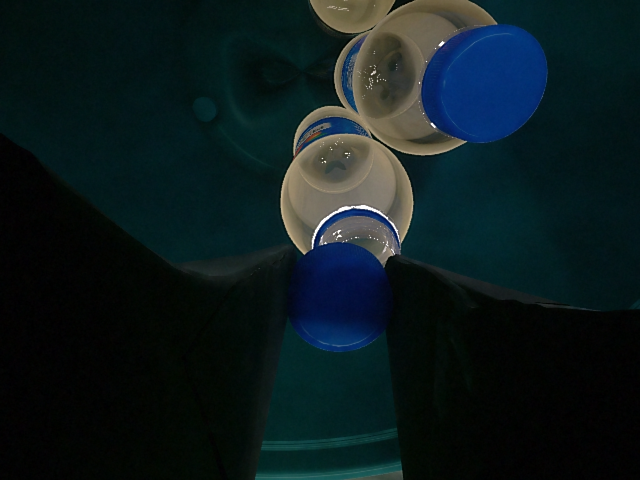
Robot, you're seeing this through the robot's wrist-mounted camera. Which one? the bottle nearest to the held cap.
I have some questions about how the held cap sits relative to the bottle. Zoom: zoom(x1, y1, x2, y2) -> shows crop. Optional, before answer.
zoom(240, 190, 460, 410)
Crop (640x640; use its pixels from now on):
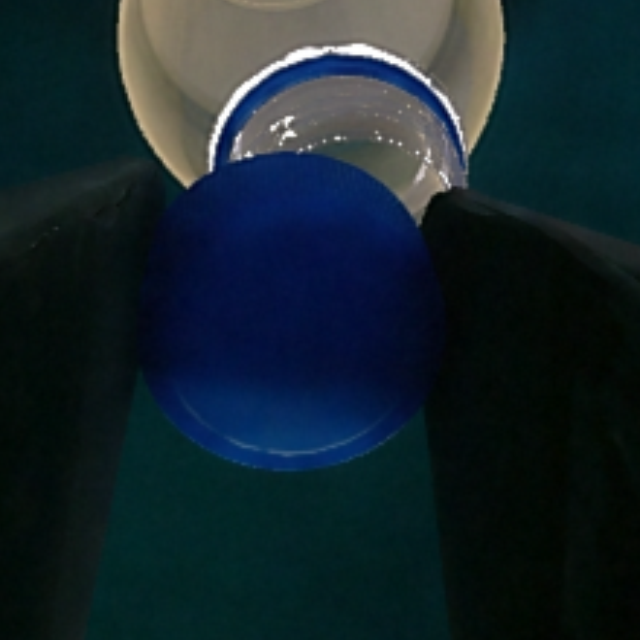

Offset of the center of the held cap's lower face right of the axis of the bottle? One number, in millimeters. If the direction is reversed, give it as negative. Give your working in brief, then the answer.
Leading end at (285, 284), bottle at (352, 230)
Gap along the axis ≈ 5.7 mm
Pushed straight on, it lands at (282, 255)
Its miss has a component of 73.2 px left
Scale that way ≈ 9.08 px/mm
Offset = 73.2 / 9.08 = 8.1 mm
Answer: -8.1

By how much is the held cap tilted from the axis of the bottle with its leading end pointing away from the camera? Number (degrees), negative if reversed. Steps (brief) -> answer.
Leading end at (285, 284)
10 mm back along its center line: (290, 334)
If it were straight, that would be at (291, 341)
The difference has a component of 7.1 px towards the camera
At about 8.47 px/mm, that's 7.1 / 8.47 = 0.8 mm
Its tail end leans asin(0.8 / 10) = 5° that way, so its leading end points away from the camera
Answer: +5

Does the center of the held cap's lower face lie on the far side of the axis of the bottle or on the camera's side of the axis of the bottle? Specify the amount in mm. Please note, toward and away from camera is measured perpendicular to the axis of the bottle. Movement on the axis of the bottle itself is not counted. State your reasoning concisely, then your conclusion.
Leading end at (285, 284), bottle at (352, 230)
Gap along the axis ≈ 5.7 mm
Pushed straight on, it lands at (282, 255)
Its miss has a component of 13.5 px away from the camera
Scale that way ≈ 7.78 px/mm
Offset = 13.5 / 7.78 = 1.7 mm
Answer: Far side, 1.7 mm

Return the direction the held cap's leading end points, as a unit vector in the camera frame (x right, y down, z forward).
[0.01, -0.36, 0.93]

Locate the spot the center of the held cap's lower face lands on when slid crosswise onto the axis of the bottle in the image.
(359, 258)
